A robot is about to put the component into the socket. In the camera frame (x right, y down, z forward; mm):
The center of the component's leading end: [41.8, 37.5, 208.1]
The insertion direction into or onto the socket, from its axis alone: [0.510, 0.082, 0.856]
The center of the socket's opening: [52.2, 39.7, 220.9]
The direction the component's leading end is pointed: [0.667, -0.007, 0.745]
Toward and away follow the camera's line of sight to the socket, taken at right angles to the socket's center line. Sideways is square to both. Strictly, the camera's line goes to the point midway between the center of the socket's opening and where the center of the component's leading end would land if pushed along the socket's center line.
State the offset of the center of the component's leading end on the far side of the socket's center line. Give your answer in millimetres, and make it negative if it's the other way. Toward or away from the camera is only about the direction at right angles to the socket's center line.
2.1
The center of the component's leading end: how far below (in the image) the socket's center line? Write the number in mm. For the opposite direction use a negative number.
-1.6
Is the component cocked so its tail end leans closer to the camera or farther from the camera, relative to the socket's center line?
Farther
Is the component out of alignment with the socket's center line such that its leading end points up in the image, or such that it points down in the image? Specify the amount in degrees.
Up, 2 degrees
